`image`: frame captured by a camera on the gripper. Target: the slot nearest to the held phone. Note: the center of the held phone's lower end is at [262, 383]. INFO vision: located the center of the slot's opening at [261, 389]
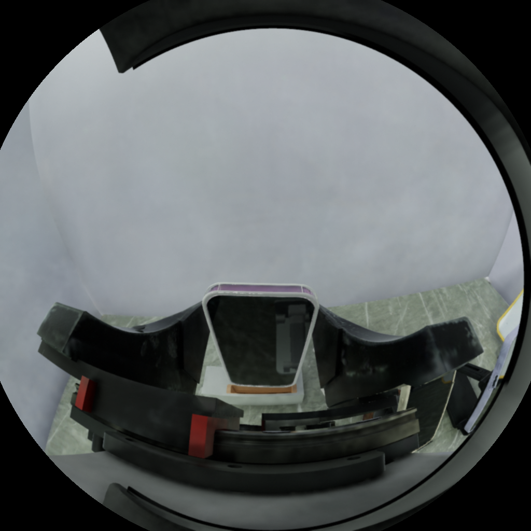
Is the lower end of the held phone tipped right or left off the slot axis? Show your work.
Lower end at [262, 383]
50 mm back along its center line: [261, 365]
If it were straight, that would be at [257, 365]
The difference has a component of 4.5 px right
At about 1.02 px/mm, that's 4.5 / 1.02 = 4.4 mm
Its tail end leans asin(4.4 / 50) = 5° that way, so its lower end points left
So: Left
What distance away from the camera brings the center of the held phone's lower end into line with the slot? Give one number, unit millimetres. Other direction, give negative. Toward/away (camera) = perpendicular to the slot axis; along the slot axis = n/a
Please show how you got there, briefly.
Lower end at [262, 383], slot at [261, 389]
Gap along the axis ≈ 15.9 mm
Pushed straight in, it lands at [263, 388]
Its miss has a component of 0.9 px farther from the camera
Scale that way ≈ 0.72 px/mm
Offset = 0.9 / 0.72 = 1.2 mm
So: -1.2
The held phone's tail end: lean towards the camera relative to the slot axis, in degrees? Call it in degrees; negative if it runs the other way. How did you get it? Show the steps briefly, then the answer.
If it were straight, the held phone would be seen about 22° from end-on
It's seen about 21° from end-on
Its tail end leans 22 - 21 = 1° closer to the camera, so its lower end points farther from the camera
So: 1
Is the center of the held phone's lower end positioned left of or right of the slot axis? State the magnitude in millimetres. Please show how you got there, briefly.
Lower end at [262, 383], slot at [261, 389]
Gap along the axis ≈ 15.9 mm
Pushed straight in, it lands at [263, 388]
Its miss has a component of 2.6 px right
Scale that way ≈ 0.81 px/mm
Offset = 2.6 / 0.81 = 3.2 mm
So: 3.2 mm right
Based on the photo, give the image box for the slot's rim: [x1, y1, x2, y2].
[230, 384, 292, 392]
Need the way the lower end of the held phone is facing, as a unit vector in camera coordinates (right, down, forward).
[-0.01, 0.82, 0.57]
